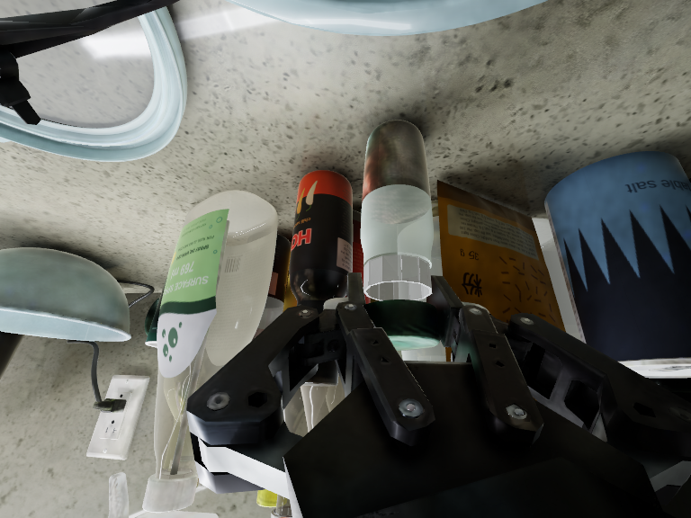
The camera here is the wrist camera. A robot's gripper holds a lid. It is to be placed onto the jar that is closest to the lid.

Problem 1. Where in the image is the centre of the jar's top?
(397, 292)

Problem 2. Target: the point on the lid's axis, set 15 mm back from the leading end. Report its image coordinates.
(398, 339)

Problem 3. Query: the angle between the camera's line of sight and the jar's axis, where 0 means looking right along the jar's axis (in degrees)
72°

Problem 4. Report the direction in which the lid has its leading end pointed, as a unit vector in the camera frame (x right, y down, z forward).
[0.02, -0.90, 0.43]

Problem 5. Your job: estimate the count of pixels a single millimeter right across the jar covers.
1.9

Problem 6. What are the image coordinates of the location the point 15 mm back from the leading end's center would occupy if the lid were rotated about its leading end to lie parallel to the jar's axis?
(397, 339)

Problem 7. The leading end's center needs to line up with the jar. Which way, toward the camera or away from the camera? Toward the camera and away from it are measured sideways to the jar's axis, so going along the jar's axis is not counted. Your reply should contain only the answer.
Toward

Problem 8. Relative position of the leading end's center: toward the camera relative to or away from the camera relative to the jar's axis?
Away

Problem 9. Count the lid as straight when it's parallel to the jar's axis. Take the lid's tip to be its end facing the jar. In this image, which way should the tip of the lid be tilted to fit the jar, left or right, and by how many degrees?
Right, 2 degrees
